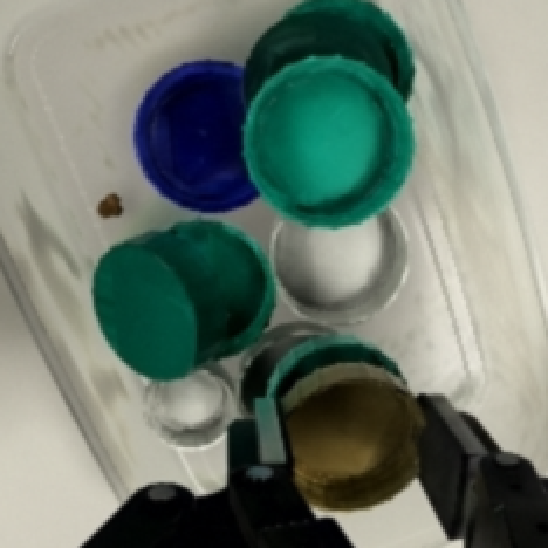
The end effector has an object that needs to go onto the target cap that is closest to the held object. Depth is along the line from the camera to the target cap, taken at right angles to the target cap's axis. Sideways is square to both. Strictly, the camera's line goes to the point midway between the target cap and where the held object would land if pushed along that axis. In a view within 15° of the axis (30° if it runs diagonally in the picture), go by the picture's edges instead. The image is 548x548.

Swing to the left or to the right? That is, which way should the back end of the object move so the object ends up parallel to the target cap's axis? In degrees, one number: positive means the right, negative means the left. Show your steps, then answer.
Leading end at (345, 427)
10 mm back along its center line: (352, 448)
If it were straight, that would be at (352, 445)
The difference has a component of 1.7 px to the left
At about 3.99 px/mm, that's 1.7 / 3.99 = 0.4 mm
Its back end leans asin(0.4 / 10) = 2° that way, so its leading end points to the right
Final answer: +2
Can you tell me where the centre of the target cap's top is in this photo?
(340, 413)
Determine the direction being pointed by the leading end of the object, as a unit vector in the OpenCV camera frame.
[-0.04, -0.37, 0.93]
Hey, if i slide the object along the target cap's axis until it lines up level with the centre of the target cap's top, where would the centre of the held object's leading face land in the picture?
(340, 414)
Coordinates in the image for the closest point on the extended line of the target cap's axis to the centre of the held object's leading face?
(345, 427)
